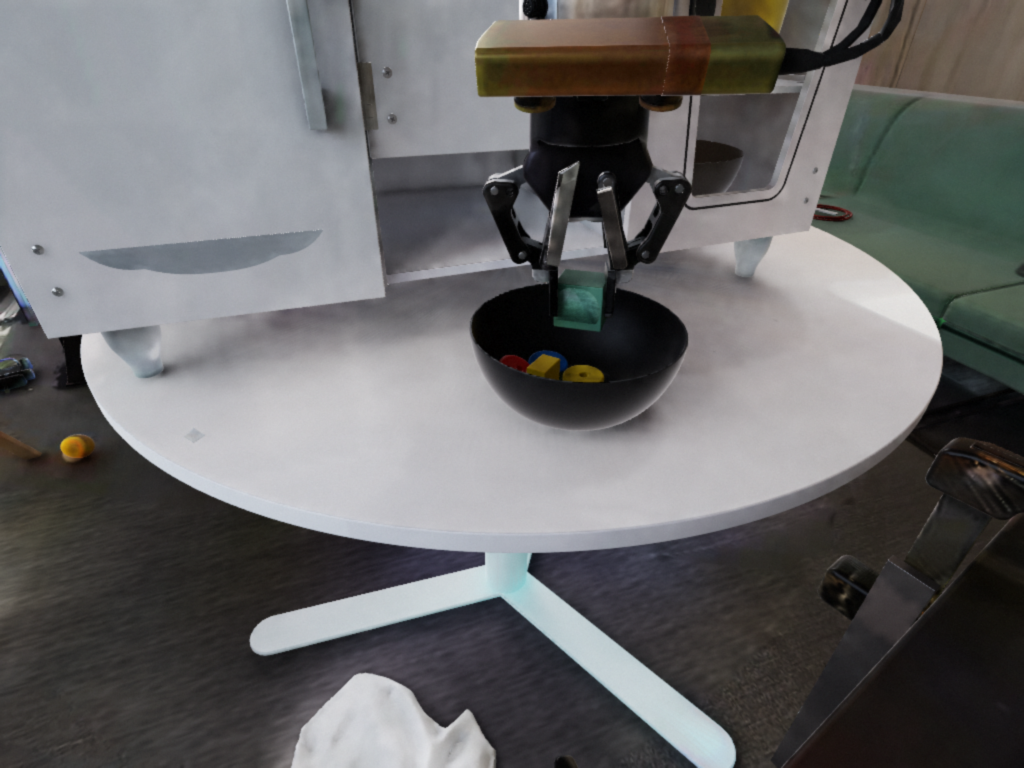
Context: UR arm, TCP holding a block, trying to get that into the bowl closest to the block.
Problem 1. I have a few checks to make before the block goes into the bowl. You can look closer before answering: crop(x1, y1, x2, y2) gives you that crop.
crop(460, 140, 840, 520)
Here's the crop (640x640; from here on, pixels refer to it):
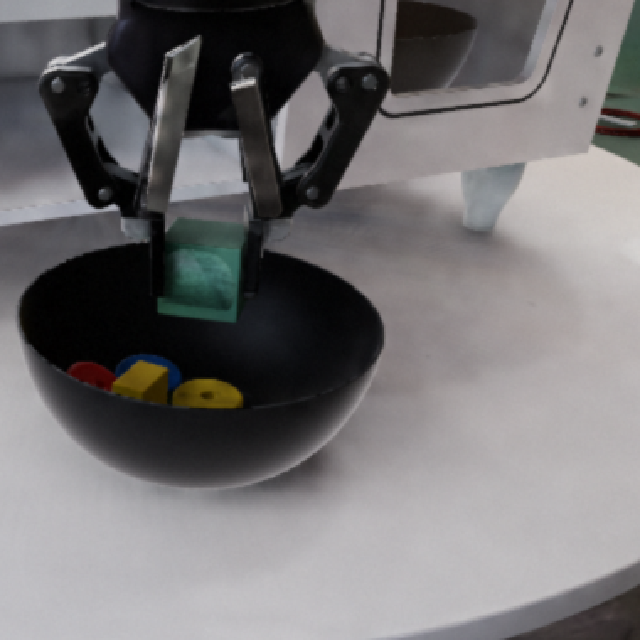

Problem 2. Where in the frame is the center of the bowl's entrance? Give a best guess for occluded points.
[197, 310]

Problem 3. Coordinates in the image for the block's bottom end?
[204, 304]

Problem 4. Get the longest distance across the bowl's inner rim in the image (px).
361 px

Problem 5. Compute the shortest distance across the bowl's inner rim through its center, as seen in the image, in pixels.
164 px

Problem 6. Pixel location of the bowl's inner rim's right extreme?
[379, 323]

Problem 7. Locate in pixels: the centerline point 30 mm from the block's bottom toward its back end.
[207, 244]

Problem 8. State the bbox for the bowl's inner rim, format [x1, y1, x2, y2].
[19, 241, 380, 407]

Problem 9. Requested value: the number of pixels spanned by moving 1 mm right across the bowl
2.1

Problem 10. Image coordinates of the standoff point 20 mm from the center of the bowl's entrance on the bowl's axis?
[200, 272]

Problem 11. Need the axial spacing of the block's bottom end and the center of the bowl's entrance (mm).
3.8 mm

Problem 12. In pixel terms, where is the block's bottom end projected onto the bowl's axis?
[198, 303]

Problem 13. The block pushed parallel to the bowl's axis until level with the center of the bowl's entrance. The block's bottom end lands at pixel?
[203, 312]

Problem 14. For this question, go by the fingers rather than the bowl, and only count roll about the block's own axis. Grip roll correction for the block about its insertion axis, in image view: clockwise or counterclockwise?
counterclockwise

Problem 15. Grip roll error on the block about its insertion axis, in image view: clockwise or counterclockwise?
clockwise

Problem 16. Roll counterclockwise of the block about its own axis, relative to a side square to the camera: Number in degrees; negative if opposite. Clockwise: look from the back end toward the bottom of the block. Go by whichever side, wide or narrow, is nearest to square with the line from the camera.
-12

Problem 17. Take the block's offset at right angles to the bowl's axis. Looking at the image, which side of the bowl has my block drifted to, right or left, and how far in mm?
Right, 2.8 mm
